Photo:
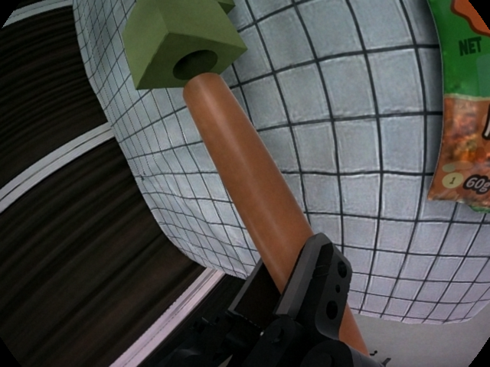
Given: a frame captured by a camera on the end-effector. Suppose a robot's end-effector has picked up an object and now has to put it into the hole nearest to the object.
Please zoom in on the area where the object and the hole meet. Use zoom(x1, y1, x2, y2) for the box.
zoom(60, 0, 310, 250)
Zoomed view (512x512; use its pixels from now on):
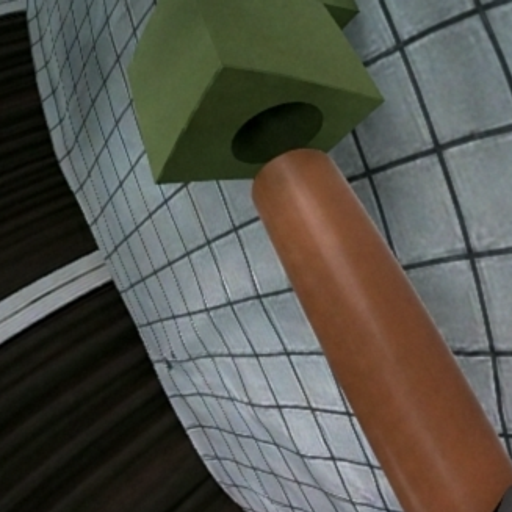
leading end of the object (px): (292, 181)
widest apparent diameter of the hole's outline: 99 px
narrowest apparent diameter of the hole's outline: 51 px
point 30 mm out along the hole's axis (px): (313, 214)
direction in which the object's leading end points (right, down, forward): [-0.45, -0.87, 0.22]
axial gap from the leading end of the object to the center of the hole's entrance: 17.5 mm
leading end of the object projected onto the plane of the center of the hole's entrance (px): (273, 137)
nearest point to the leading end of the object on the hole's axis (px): (297, 179)

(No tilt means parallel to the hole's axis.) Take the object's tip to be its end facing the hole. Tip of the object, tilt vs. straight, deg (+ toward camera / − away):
-16°

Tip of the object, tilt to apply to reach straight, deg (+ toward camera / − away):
16°

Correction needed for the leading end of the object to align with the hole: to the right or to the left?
right

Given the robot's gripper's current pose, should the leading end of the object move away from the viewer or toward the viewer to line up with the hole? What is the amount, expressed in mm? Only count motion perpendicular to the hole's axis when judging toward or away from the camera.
0.2 mm toward
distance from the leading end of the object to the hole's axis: 1.6 mm
